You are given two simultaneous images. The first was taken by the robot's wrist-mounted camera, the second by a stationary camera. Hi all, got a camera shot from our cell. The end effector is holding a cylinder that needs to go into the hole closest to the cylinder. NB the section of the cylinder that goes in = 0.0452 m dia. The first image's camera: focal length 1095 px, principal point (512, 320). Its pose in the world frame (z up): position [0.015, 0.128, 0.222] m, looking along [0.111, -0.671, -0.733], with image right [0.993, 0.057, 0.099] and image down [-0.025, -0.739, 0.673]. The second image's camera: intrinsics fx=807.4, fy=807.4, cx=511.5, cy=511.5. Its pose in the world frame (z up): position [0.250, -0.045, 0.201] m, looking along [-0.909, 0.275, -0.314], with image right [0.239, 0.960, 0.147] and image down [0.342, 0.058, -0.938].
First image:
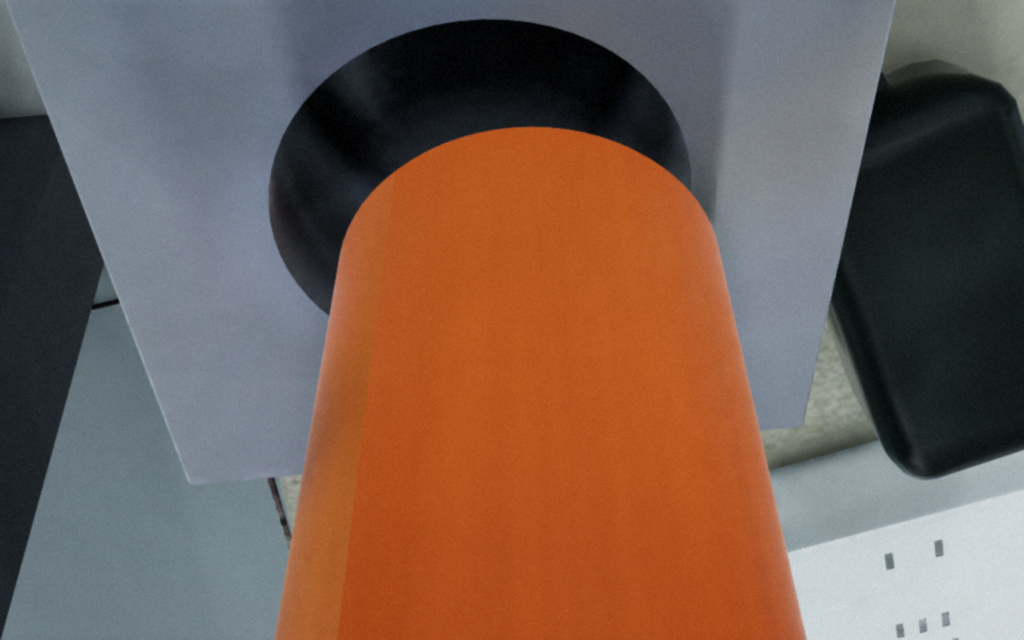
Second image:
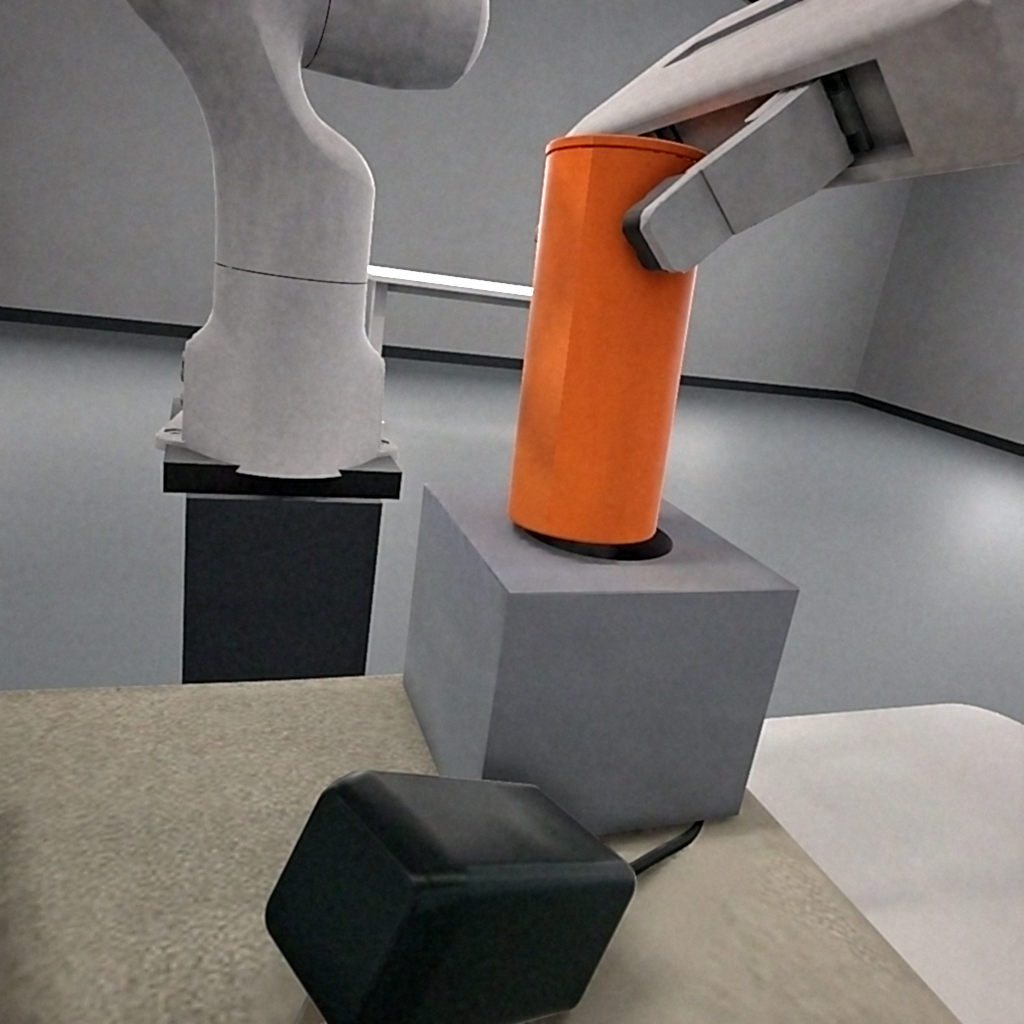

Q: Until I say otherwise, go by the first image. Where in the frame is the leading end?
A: (529, 283)

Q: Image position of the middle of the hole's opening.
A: (482, 210)

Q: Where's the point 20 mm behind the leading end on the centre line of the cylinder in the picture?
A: (532, 408)

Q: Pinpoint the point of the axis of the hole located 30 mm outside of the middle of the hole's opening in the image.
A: (507, 395)

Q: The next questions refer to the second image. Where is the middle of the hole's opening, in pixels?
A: (595, 531)

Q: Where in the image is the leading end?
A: (580, 522)

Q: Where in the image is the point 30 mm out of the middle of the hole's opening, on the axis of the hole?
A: (612, 439)

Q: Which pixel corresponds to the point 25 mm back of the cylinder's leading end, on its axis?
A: (591, 441)

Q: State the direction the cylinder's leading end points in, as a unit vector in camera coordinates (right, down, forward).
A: [-0.11, 0.97, 0.23]

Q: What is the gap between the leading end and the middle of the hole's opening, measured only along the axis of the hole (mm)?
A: 5

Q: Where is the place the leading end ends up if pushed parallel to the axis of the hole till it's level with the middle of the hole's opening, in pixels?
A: (578, 536)

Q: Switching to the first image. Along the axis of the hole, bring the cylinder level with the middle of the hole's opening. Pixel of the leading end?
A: (525, 259)

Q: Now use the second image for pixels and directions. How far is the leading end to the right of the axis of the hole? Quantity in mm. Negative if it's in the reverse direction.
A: -5

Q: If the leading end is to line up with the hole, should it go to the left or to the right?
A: Right

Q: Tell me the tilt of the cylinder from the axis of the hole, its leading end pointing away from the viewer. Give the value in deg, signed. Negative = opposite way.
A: -5

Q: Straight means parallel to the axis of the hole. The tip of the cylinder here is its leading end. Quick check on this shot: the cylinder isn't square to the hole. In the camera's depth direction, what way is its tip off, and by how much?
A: Toward the camera, 5°

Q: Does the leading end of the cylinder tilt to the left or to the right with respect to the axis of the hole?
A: Right

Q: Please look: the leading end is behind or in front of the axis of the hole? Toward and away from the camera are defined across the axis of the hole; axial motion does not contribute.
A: In front

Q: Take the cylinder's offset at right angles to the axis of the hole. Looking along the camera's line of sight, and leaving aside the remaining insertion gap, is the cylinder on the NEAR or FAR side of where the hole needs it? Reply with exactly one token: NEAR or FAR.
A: NEAR
